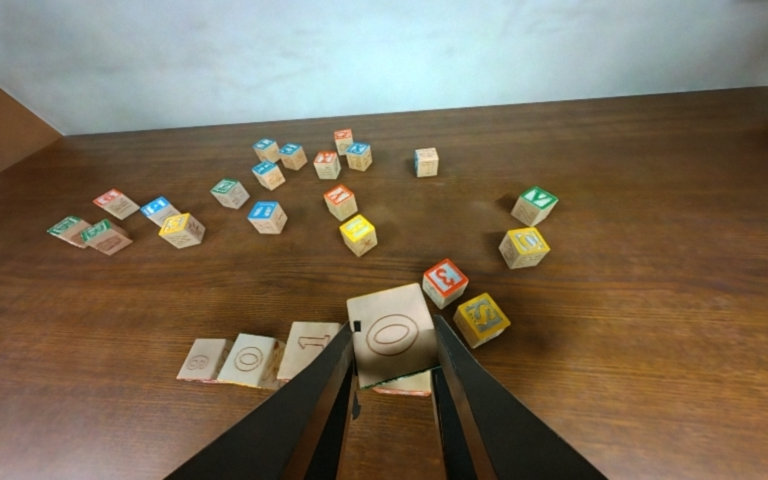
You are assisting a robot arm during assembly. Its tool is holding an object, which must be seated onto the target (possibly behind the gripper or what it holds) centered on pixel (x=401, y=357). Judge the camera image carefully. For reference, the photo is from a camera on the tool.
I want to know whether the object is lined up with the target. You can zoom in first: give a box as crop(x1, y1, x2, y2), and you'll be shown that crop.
crop(340, 270, 490, 420)
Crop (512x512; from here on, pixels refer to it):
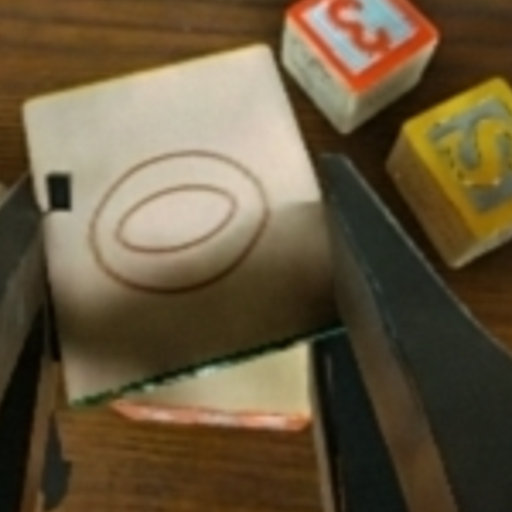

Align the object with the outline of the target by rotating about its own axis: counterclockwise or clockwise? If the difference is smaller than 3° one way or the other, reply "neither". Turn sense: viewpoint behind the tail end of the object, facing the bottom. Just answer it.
Clockwise

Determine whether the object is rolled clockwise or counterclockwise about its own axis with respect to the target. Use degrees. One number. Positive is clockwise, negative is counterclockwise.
-17

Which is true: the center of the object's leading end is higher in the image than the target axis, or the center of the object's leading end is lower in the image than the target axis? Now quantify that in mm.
Higher, 2.6 mm

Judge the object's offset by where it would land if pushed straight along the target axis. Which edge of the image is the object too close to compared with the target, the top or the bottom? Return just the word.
top

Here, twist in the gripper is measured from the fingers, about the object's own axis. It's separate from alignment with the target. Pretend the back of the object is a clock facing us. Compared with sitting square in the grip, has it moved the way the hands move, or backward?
It has moved backward, 15°.

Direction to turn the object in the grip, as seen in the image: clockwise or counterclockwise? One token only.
clockwise

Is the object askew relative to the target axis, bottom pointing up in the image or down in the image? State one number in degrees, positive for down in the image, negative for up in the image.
-4

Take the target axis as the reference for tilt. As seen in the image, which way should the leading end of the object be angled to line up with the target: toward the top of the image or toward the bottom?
bottom

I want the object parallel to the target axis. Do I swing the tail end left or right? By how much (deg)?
Left, 5°

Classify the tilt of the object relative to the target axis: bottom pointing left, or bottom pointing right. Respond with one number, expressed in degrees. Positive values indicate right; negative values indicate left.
-5
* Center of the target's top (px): [211, 297]
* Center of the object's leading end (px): [175, 249]
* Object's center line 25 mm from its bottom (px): [180, 210]
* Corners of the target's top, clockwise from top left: [126, 194], [300, 200], [312, 420], [109, 406]
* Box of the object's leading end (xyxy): [50, 118, 316, 408]
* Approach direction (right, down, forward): [0.09, 0.60, 0.79]
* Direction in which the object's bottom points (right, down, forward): [0.01, 0.55, 0.83]

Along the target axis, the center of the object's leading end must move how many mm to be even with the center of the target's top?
Hard to tell when looking along the axis: probably 10 to 25 mm. A look from the side would settle it.
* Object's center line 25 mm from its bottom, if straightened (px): [161, 196]
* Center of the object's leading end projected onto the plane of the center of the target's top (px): [183, 279]
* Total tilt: 6°
